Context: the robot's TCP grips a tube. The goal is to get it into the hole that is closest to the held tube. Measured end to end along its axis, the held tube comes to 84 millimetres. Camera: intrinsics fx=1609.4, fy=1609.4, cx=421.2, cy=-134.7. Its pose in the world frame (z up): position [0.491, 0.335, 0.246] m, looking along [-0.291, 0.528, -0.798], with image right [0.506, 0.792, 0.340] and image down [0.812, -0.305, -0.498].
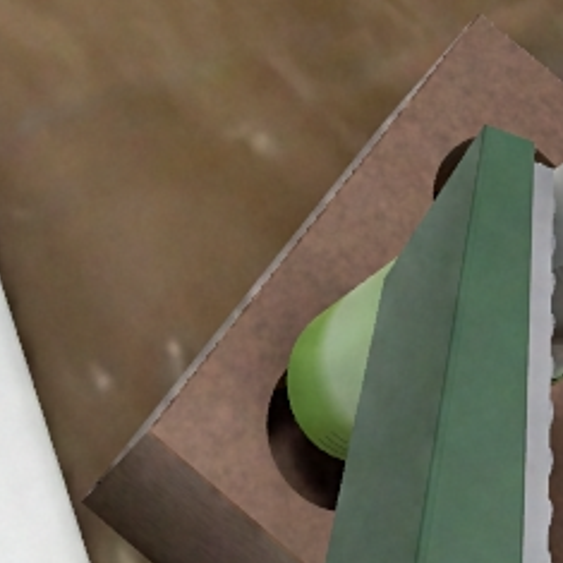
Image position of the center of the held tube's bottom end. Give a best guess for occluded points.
x=357, y=383
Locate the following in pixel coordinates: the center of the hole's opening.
x=348, y=425
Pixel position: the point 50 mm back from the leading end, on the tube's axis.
x=505, y=295
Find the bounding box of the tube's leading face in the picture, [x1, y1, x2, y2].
[284, 307, 428, 463]
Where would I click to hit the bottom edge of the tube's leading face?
x=354, y=464
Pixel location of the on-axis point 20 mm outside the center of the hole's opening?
x=401, y=387
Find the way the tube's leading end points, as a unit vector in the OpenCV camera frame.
[-0.33, 0.44, 0.83]
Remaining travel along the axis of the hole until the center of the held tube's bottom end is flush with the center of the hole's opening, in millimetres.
3.4 mm
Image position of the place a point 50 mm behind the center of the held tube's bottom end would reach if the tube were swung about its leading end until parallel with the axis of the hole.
x=510, y=264
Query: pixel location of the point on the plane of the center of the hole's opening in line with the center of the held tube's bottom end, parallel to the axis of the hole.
x=349, y=390
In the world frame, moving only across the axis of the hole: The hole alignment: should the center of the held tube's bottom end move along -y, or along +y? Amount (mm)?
-y, 2.3 mm
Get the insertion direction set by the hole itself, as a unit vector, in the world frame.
[0.00, 0.00, -1.00]
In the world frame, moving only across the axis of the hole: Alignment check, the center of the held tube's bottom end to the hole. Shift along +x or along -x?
+x
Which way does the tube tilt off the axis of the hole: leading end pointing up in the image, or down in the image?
Up
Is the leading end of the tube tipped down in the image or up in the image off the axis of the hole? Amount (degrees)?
Up, 4 degrees
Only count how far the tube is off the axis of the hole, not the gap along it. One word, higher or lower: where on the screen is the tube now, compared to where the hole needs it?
higher
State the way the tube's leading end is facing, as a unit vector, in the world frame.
[-0.05, 0.05, -1.00]
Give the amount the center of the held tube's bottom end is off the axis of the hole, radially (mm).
4.3 mm
